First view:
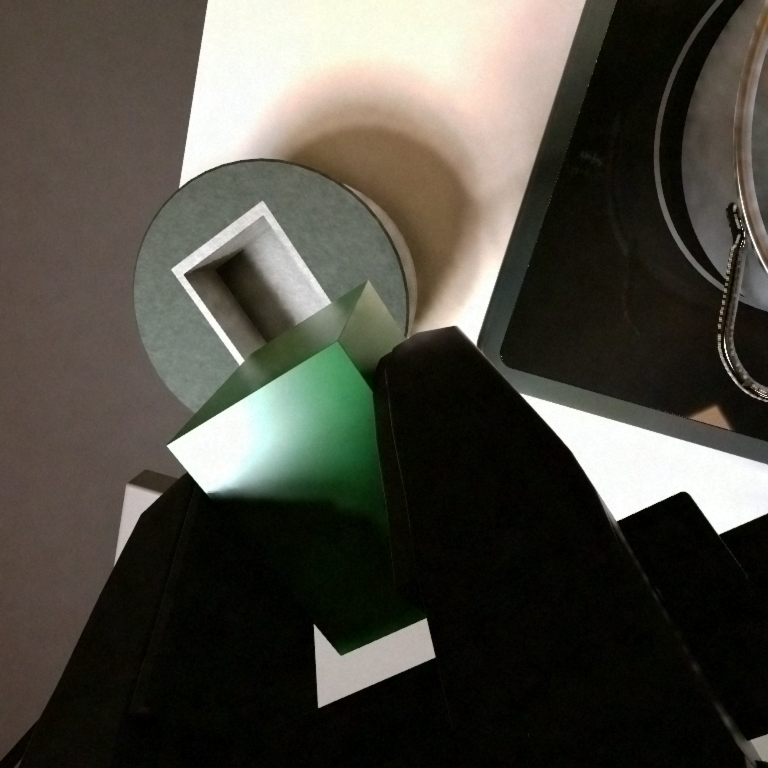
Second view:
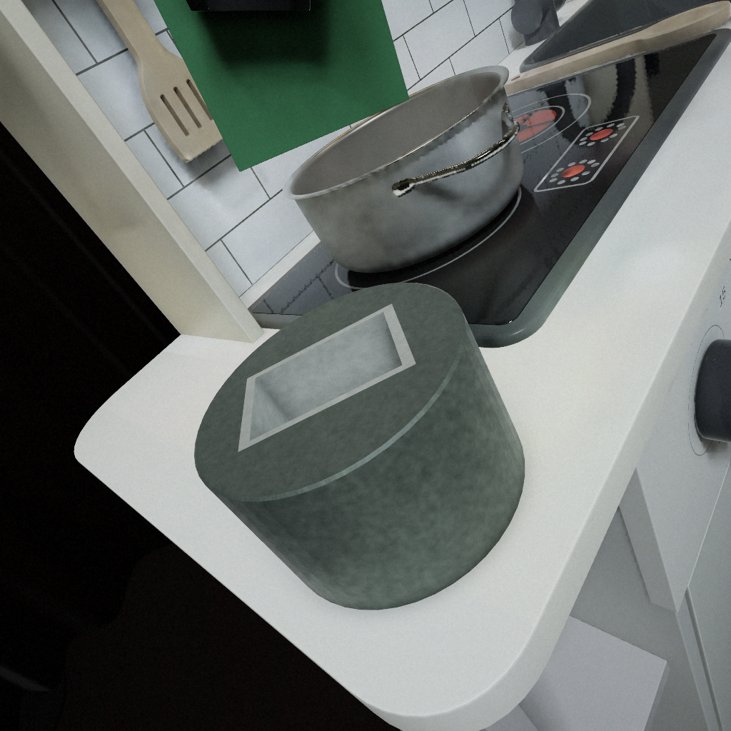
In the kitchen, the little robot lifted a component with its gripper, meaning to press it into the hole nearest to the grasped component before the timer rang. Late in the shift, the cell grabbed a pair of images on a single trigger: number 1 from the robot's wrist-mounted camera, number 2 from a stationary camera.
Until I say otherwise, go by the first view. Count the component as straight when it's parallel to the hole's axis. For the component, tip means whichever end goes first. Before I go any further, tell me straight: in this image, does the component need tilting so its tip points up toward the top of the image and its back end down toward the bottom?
No
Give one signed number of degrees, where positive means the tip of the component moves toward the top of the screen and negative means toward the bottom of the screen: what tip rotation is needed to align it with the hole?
-6.4
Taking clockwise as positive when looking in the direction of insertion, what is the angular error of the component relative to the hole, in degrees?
1.5°
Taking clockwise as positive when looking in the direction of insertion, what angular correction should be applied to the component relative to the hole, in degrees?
-1.5°
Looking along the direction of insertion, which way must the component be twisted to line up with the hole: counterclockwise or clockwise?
counterclockwise
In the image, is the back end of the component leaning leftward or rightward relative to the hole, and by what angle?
Rightward, 1.9°
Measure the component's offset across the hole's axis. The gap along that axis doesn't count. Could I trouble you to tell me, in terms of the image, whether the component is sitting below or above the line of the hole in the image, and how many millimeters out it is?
Below, 11.3 mm
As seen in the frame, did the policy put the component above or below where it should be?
Below
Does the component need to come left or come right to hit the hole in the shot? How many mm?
Left, 32.6 mm
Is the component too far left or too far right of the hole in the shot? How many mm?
Right, 32.6 mm
